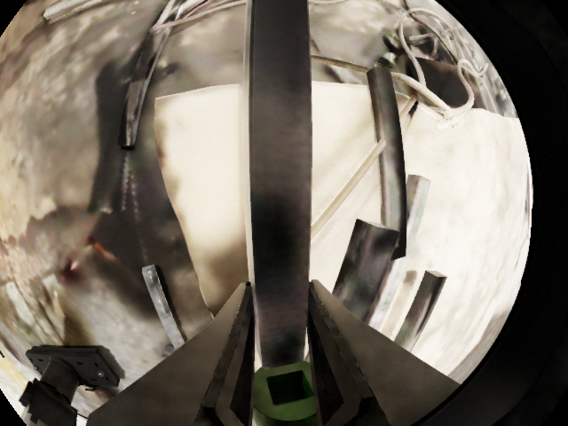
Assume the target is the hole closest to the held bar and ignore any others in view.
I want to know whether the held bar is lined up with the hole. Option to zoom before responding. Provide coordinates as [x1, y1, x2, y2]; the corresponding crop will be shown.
[160, 206, 380, 426]
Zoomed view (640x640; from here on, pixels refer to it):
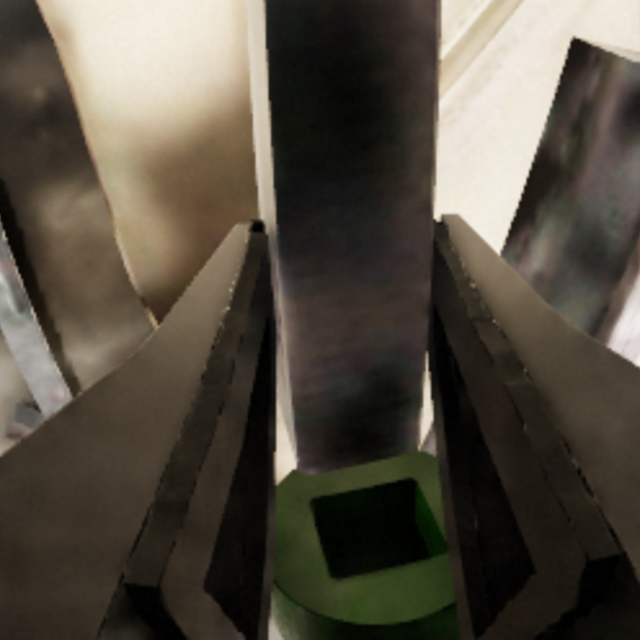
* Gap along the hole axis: 20.9 mm
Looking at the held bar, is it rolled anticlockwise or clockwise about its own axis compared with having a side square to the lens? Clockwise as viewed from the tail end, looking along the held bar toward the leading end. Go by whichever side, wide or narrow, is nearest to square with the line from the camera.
Anticlockwise
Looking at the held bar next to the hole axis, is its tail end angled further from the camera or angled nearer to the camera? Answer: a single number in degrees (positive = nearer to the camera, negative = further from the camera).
1
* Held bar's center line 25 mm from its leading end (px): (343, 322)
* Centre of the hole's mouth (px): (376, 526)
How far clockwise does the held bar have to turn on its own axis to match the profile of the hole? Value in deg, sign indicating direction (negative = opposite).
1
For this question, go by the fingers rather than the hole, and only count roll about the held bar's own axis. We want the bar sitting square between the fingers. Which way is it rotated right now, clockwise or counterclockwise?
Right now it's rotated counterclockwise, by 14°.
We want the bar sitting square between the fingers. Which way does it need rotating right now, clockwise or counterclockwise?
It needs rotating clockwise, by 14°.
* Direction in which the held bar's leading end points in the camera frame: [0.01, 0.97, 0.24]
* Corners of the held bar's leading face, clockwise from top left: (277, 398), (386, 378), (422, 450), (300, 476)
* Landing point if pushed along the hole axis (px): (349, 491)
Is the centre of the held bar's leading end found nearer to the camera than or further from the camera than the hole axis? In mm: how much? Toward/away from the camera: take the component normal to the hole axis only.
9.1 mm further
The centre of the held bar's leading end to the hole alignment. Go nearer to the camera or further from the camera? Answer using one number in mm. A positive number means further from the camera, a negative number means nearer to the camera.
-9.1
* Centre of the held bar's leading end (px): (346, 424)
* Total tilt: 1°
